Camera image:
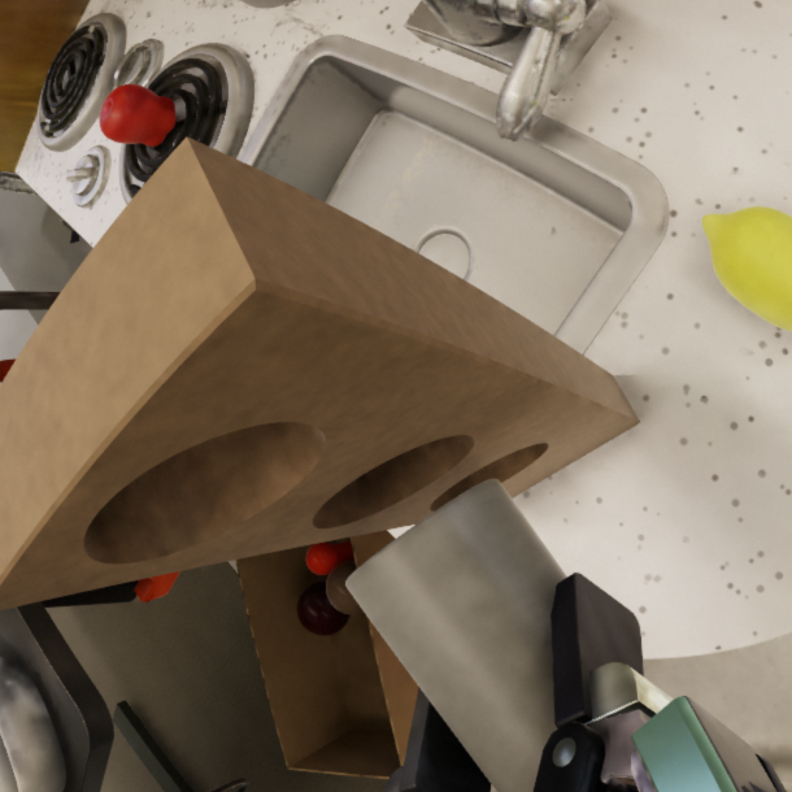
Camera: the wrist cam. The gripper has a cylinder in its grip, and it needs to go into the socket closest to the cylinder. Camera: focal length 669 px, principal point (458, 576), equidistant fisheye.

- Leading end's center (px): (419, 529)
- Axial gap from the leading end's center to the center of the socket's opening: 13.6 mm
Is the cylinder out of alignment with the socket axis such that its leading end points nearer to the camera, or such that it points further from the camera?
Nearer
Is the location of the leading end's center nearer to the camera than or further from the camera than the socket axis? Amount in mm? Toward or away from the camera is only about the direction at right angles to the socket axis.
Nearer, 6.0 mm
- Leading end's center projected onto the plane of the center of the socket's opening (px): (392, 478)
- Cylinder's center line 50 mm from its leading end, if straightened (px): (521, 722)
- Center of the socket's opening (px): (394, 483)
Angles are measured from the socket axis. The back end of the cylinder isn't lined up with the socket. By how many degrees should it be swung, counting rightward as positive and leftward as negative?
-8°
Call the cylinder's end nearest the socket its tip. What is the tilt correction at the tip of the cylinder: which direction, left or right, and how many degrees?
Right, 8°
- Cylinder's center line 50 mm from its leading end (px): (545, 704)
